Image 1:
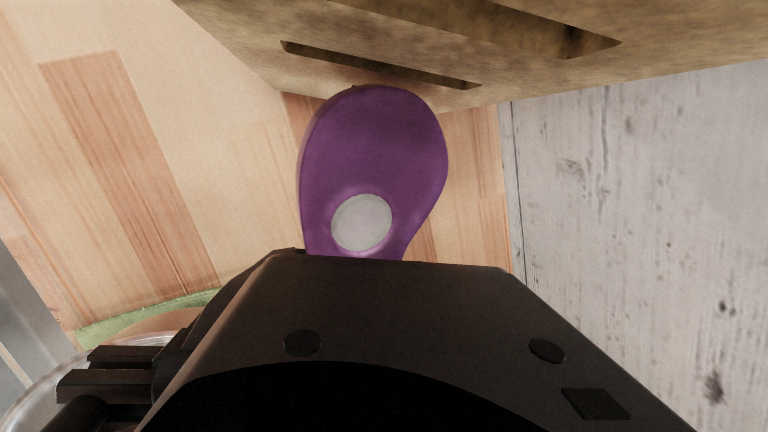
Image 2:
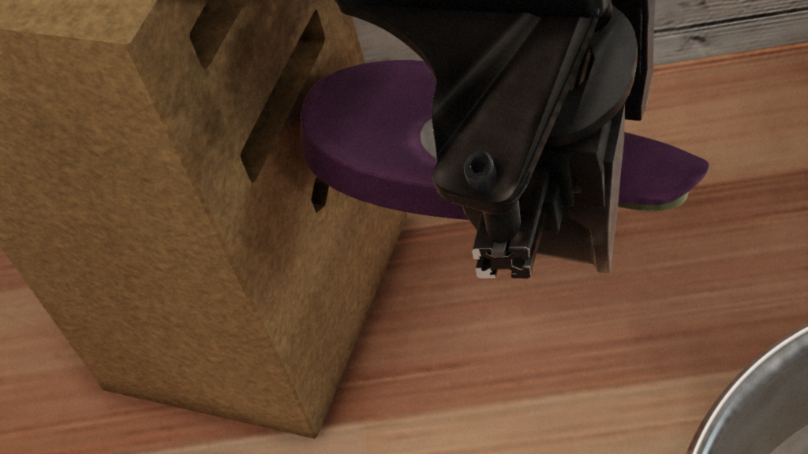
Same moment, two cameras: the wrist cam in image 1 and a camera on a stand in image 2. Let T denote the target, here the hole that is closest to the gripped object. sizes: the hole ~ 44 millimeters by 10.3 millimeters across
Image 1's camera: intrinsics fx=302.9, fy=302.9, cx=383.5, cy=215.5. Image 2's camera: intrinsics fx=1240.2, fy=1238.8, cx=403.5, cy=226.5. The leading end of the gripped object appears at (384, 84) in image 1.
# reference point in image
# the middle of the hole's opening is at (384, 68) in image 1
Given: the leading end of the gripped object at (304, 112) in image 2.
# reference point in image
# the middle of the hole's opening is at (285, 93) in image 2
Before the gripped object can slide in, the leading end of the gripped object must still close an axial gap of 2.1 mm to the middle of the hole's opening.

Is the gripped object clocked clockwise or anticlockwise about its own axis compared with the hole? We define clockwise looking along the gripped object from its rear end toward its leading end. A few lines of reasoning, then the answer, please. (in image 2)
Across its leading end, its midline runs from (303, 96) to (304, 127)
Matched to the hole, that would run from (302, 99) to (305, 124)
So it's rolled about 12° clockwise
Answer: Clockwise

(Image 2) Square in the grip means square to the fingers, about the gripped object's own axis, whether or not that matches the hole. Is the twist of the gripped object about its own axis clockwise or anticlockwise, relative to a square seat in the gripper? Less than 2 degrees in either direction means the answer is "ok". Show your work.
Across its leading end, its midline runs from (303, 96) to (304, 127)
Square in the fingers, that would run from (302, 100) to (306, 123)
So it's rolled about 17° clockwise
Answer: Clockwise

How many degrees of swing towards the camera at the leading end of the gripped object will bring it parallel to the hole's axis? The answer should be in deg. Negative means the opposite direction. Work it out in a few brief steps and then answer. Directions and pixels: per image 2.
If it were straight, the gripped object would be seen about 66° from end-on
It's seen about 76° from end-on
Its rear end leans 76 - 66 = 10° further from the camera, so its leading end points nearer to the camera
Answer: -10

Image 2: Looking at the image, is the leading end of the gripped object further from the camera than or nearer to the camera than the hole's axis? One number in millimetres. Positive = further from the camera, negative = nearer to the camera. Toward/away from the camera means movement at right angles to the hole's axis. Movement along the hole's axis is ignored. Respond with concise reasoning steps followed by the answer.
Image 2: leading end at (304, 112), hole at (285, 93)
Image 1: leading end at (384, 84), hole at (384, 68)
Let g be the gap along the axis, d the offset away from image 2's camera, and s the offset downward in image 2
s ≈ 3.4 mm
In image 2 it looks 4.6 mm out along the axis: 0.9 g + 0.43 d = 4.6
In image 1 it looks 0.4 mm across the axis (right is positive): 0.51 d - 0.86 s = 0.4
Solving: g = 2.0 mm, d = 6.5 mm
Answer: 6.5

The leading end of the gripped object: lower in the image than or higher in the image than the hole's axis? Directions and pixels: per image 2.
Lower

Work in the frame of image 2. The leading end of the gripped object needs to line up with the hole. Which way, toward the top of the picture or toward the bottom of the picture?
Up

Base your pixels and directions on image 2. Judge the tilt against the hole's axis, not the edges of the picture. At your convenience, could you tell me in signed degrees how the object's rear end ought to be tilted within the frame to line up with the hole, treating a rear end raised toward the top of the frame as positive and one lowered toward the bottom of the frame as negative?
+3°

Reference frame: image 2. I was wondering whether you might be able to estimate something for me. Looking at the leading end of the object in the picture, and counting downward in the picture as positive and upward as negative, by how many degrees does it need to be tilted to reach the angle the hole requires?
+3°
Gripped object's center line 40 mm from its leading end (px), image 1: (370, 228)
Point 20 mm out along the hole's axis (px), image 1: (371, 158)
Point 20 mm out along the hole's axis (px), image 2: (370, 105)
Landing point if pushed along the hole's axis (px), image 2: (295, 111)
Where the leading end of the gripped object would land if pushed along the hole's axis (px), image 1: (385, 75)

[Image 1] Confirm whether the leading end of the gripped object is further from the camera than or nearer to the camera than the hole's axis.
Further
